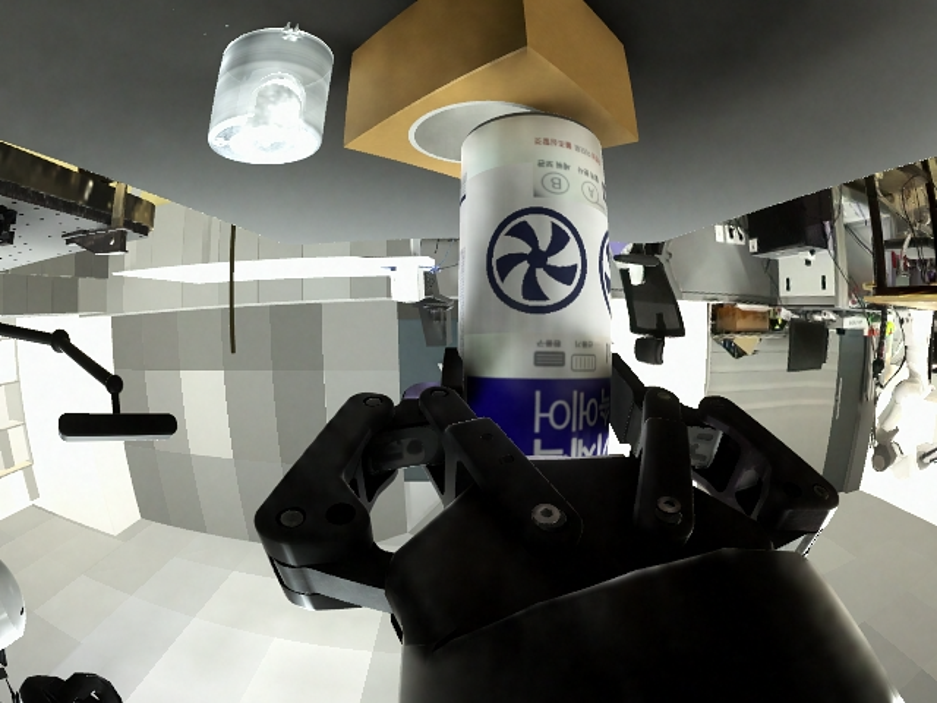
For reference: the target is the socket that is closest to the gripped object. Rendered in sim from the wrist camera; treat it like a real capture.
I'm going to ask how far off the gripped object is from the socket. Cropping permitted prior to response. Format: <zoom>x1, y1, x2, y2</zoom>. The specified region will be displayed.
<zoom>280, 0, 810, 530</zoom>
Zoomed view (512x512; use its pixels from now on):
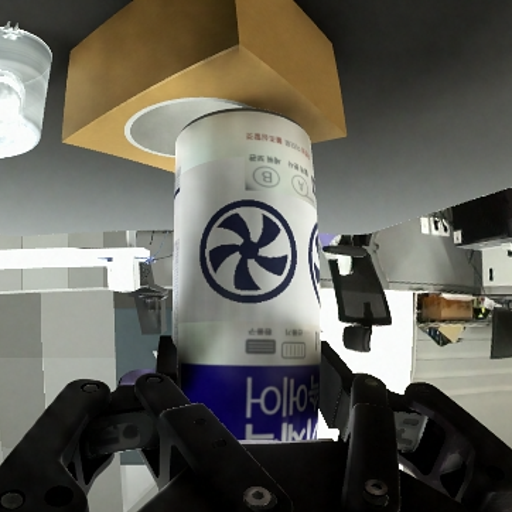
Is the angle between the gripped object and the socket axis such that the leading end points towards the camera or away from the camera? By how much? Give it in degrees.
Away, 6°
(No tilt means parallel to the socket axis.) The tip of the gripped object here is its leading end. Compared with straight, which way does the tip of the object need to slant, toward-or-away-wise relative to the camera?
Toward the camera
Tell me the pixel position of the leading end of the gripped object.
[243, 142]
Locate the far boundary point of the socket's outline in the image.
[202, 156]
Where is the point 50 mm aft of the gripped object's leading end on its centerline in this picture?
[246, 247]
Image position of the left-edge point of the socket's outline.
[131, 137]
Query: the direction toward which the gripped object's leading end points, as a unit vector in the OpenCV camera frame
[0.02, -1.00, 0.02]
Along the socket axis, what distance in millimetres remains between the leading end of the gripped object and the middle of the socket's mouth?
5.9 mm
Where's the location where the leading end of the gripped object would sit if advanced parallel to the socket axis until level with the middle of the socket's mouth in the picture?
[242, 131]
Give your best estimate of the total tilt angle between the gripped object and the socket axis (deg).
6°
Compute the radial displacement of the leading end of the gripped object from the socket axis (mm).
19.9 mm
